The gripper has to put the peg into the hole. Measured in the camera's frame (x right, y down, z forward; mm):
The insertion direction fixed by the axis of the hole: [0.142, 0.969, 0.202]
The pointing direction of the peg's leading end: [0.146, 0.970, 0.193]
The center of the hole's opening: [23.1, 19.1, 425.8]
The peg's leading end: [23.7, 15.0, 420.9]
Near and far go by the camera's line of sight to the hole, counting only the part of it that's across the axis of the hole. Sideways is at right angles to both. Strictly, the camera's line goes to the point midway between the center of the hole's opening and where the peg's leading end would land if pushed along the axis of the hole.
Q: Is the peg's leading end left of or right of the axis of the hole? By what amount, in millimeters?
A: 1.4 mm right

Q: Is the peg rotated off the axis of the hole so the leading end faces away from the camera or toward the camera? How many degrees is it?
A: 0°

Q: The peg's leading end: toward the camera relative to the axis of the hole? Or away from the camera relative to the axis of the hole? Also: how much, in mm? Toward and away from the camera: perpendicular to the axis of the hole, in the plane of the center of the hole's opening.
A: 3.9 mm toward

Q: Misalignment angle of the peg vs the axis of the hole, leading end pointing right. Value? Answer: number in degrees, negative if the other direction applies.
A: 0
